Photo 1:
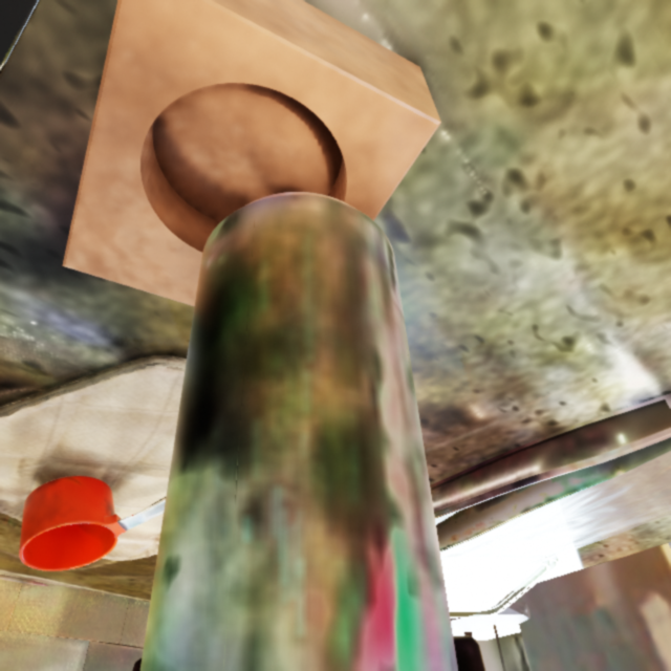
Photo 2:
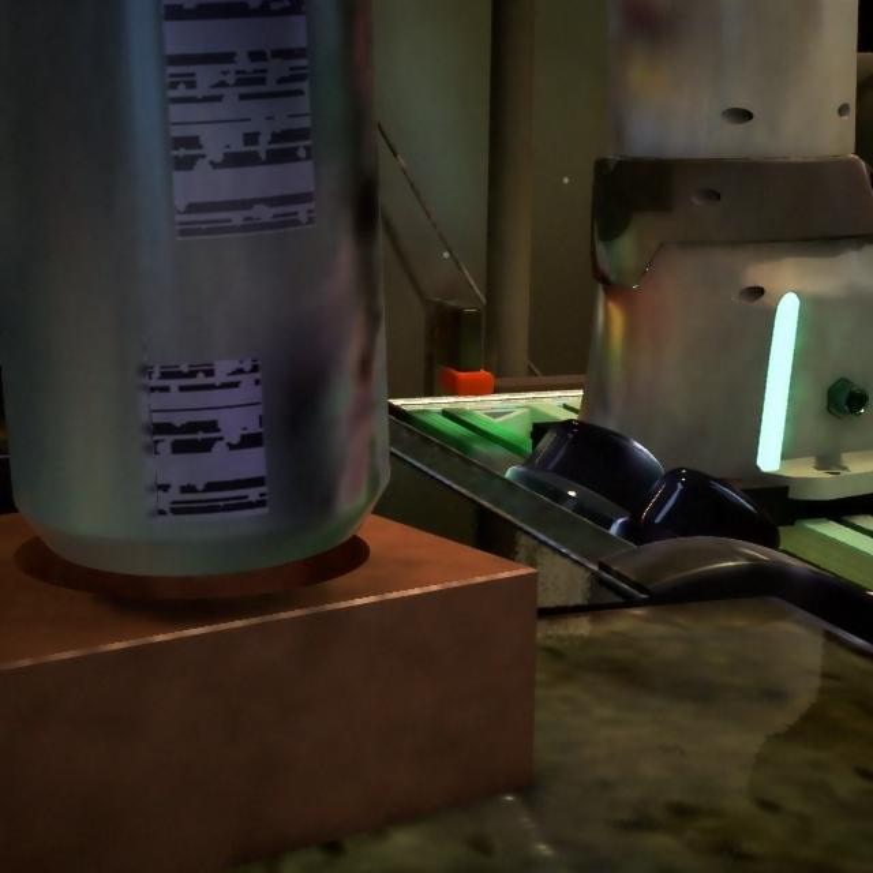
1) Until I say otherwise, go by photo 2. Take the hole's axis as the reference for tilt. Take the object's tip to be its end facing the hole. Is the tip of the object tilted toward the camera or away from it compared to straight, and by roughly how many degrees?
Away from the camera, 4°

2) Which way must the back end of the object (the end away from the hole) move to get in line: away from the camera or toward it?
Away from the camera

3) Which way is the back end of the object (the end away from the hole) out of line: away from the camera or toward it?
Toward it

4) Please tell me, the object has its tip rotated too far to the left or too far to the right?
Too far to the right.

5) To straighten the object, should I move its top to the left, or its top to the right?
Top to the right

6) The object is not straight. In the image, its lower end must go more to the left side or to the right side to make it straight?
left

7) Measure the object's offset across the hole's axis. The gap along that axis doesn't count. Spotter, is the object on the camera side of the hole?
Yes

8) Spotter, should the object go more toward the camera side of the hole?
No

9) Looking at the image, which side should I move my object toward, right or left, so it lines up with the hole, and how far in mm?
Left, 2.1 mm

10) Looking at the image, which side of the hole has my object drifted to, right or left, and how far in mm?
Right, 2.1 mm
